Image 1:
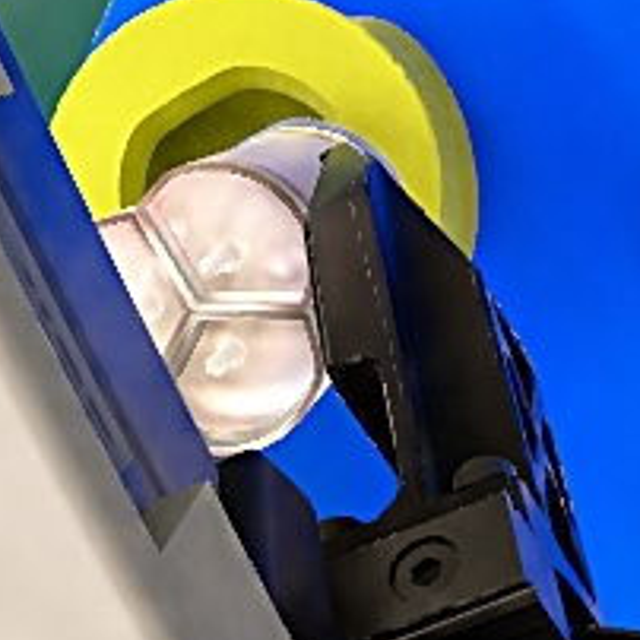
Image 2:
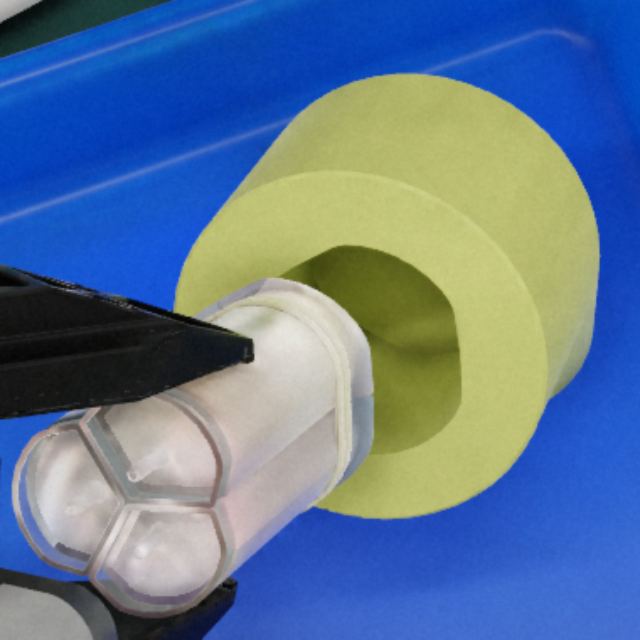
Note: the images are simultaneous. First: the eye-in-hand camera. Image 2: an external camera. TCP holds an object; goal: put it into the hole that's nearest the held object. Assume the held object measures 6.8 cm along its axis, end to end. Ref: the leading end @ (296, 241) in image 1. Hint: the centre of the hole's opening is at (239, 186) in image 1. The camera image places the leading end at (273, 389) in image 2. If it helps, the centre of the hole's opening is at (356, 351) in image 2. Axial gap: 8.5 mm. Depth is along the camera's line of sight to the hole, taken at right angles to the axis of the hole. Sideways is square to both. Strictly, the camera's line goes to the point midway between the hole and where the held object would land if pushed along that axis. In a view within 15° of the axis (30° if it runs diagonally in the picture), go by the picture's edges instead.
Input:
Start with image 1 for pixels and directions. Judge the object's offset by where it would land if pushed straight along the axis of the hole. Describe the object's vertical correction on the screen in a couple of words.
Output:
Move it up
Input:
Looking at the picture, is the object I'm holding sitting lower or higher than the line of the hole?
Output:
lower
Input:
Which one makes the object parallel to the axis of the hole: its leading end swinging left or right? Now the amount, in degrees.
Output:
Left, 10°
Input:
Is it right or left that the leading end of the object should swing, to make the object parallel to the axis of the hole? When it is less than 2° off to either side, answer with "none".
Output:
Left
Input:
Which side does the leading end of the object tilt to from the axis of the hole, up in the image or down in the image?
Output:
Up
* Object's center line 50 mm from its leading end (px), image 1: (220, 292)
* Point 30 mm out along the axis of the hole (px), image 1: (229, 179)
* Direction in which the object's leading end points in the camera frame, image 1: [0.16, -0.15, 0.98]
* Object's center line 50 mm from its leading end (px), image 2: (161, 475)
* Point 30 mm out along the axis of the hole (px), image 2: (304, 436)
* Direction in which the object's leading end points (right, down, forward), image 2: [0.26, -0.20, 0.95]
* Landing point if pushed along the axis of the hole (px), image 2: (288, 366)
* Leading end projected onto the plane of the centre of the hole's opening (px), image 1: (296, 241)
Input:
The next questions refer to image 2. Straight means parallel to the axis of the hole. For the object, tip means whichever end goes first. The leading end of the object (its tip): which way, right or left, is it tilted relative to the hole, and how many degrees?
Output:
Right, 8°
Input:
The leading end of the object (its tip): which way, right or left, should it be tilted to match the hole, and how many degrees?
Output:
Left, 8°
